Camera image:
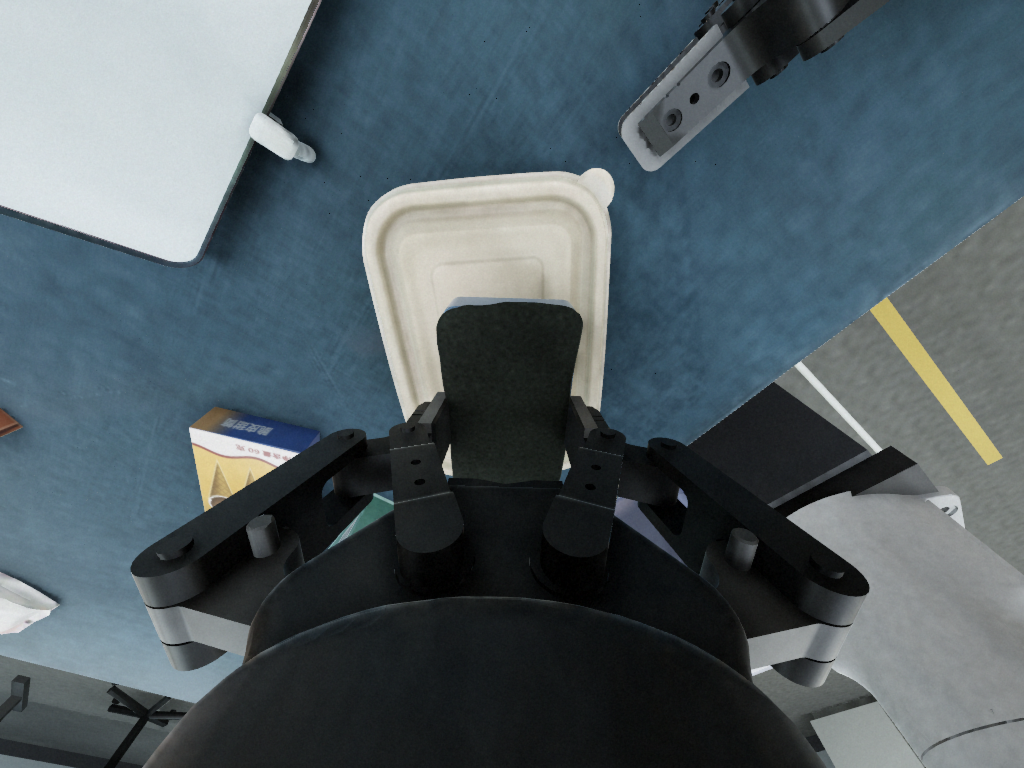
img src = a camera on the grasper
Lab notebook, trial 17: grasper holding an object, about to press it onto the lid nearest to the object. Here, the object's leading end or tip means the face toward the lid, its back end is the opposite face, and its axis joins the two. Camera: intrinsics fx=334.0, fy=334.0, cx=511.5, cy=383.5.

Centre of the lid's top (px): (495, 365)
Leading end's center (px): (508, 403)
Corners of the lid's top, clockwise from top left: (427, 263), (542, 256), (546, 442), (459, 445)
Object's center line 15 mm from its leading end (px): (508, 420)
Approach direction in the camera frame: [0.02, -0.49, 0.87]
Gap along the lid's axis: 31 mm
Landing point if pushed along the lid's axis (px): (510, 374)
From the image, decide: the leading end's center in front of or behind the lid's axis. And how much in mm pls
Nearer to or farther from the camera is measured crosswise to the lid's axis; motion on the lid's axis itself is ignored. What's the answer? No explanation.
5 mm behind
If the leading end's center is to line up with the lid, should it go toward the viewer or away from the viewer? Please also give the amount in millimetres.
5 mm toward
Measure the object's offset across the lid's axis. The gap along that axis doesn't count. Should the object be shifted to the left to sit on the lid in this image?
Yes
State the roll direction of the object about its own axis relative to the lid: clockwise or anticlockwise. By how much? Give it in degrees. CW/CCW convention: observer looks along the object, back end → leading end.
5° clockwise
